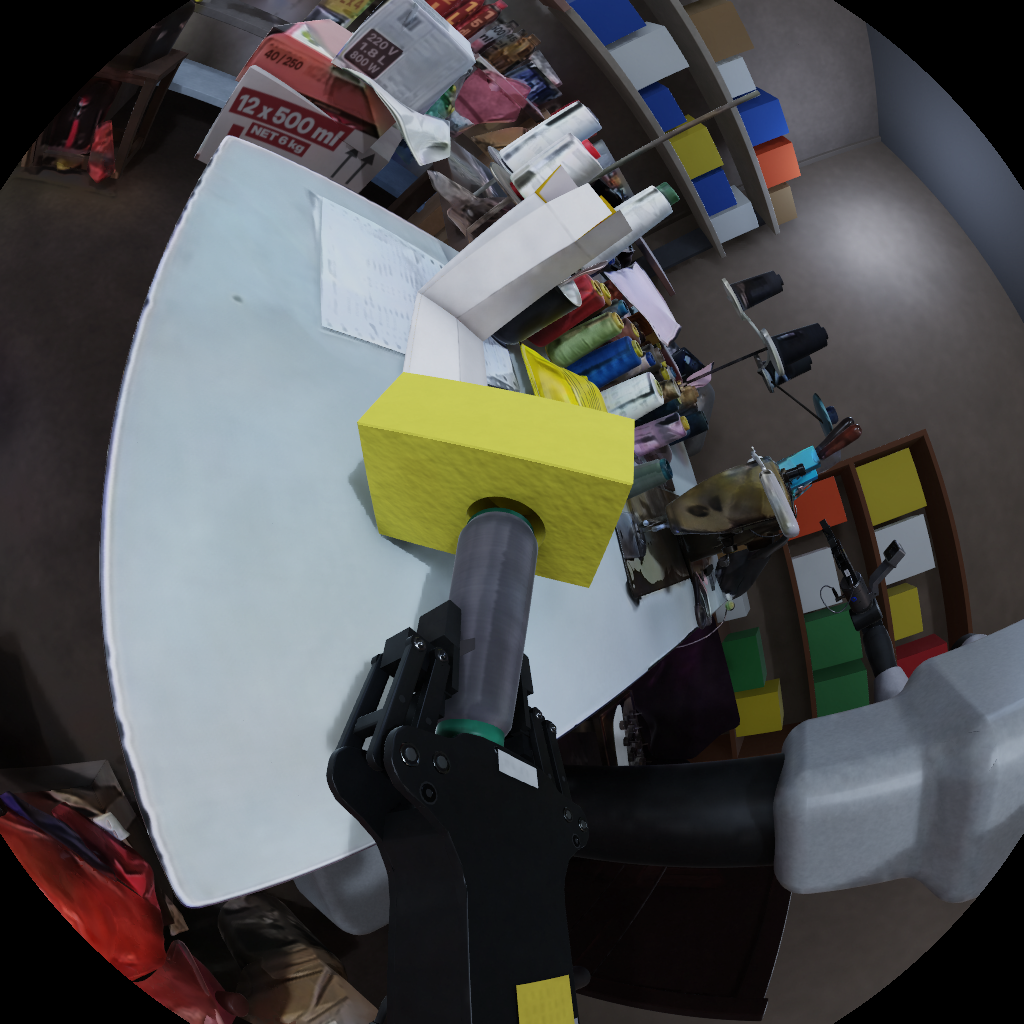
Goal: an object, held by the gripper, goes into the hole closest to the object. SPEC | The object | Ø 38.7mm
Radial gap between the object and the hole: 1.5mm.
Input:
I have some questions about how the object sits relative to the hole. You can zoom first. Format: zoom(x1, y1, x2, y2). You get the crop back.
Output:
zoom(320, 450, 670, 800)
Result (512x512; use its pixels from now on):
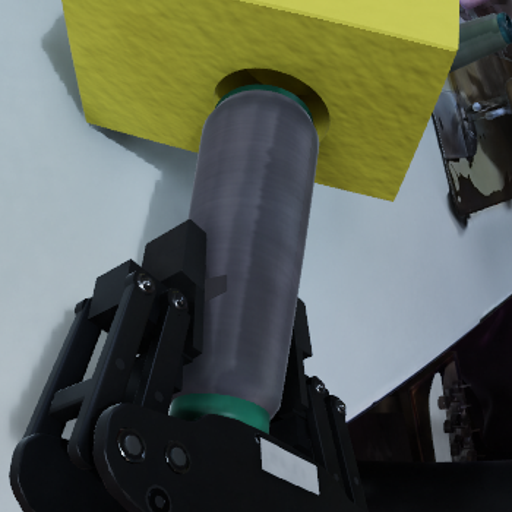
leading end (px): (262, 124)
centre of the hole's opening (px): (270, 112)
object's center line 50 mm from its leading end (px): (245, 241)
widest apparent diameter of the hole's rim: 121 px
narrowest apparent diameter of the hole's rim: 78 px
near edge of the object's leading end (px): (274, 86)
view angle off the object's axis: 41.7°
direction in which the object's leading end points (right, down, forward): [0.08, -0.62, 0.78]
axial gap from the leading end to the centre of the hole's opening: 6.1 mm
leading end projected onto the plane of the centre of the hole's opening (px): (267, 111)
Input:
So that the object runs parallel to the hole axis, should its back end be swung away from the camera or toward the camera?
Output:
away
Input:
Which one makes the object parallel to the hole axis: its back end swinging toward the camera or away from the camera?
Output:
away
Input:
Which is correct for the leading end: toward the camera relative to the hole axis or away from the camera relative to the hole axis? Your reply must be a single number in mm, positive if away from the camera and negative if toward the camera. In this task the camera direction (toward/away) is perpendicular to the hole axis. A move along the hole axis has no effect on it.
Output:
-0.1
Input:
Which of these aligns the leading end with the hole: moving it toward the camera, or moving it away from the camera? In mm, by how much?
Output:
away, 0.1 mm
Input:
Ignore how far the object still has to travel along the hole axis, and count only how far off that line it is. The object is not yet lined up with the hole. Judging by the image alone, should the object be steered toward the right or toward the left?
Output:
Toward the right
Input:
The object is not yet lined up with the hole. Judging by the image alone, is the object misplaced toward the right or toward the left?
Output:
Toward the left
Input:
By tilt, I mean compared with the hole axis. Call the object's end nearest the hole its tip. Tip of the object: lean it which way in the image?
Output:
Right
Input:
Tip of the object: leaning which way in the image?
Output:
Left
